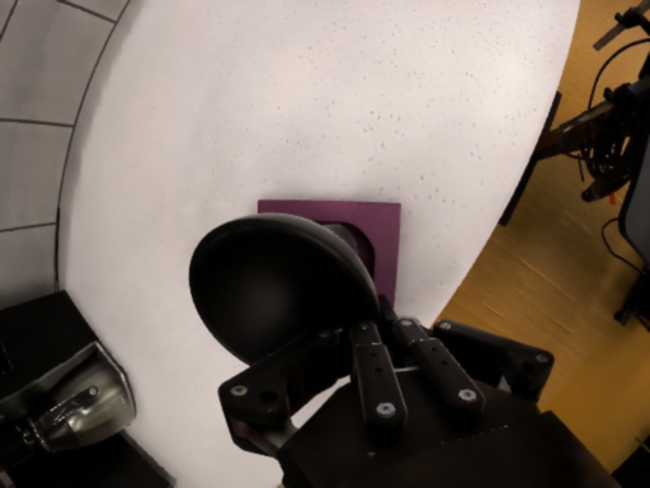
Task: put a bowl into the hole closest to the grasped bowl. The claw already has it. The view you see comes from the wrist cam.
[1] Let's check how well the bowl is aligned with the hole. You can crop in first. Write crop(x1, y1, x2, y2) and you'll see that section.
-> crop(220, 190, 440, 410)
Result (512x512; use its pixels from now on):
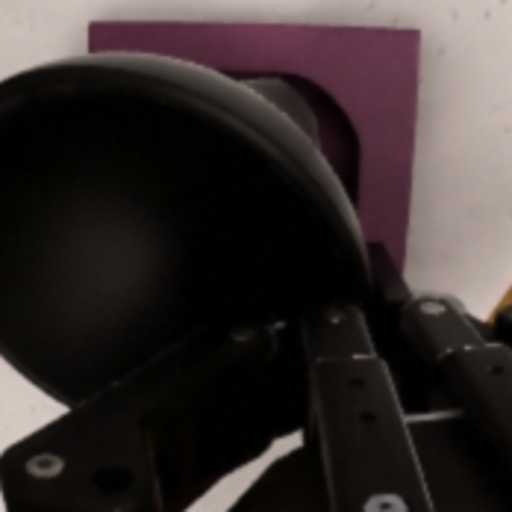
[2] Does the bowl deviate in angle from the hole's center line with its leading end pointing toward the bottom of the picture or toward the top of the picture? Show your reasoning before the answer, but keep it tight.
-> Leading end at (199, 174)
50 mm back along its center line: (142, 268)
If it were straight, that would be at (133, 215)
The difference has a component of 55.1 px toward the bottom of the picture
At about 3.66 px/mm, that's 55.1 / 3.66 = 15.1 mm
Its rear end leans asin(15.1 / 50) = 18° that way, so its leading end points toward the top of the picture
=> Up
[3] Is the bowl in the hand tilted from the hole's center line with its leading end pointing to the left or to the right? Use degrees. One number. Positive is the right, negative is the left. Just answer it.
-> -1
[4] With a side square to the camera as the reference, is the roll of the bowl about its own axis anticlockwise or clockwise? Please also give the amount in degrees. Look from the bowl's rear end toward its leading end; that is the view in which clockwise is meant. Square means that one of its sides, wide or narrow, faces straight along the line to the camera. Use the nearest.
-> 27 degrees anticlockwise
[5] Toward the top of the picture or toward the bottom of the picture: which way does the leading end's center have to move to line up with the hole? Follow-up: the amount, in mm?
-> 8.9 mm down
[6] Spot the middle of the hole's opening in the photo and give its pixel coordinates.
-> (235, 193)
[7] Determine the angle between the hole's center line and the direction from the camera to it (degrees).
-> 22
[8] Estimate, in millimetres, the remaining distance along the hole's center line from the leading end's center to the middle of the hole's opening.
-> Can't tell exactly at this size: probably 0 to 21 mm. A closer look would settle it.
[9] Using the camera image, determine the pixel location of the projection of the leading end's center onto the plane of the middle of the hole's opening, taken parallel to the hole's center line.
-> (211, 166)
